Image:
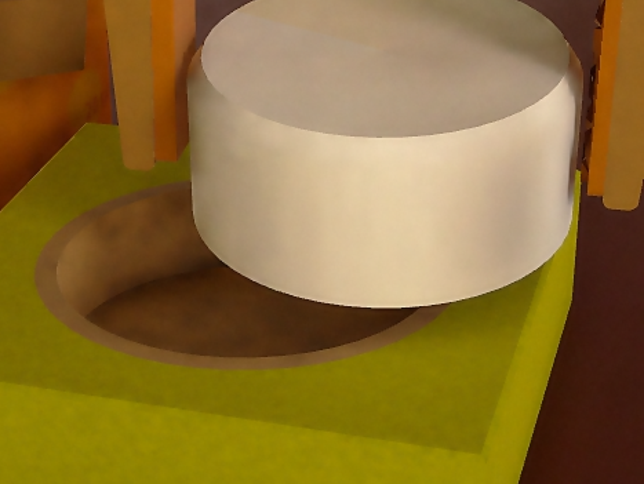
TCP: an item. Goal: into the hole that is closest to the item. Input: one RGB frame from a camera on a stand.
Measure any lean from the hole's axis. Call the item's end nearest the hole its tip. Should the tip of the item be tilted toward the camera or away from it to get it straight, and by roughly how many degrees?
Toward the camera, 6°

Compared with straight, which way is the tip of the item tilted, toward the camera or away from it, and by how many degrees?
Away from the camera, 6°

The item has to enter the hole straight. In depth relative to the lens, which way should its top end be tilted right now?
Away from the lens

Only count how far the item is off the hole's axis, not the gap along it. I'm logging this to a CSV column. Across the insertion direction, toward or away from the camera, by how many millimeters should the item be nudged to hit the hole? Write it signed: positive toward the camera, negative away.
4.2

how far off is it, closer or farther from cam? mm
farther, 4.2 mm

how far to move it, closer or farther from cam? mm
closer, 4.2 mm

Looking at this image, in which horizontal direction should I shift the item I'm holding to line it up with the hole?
To the left.
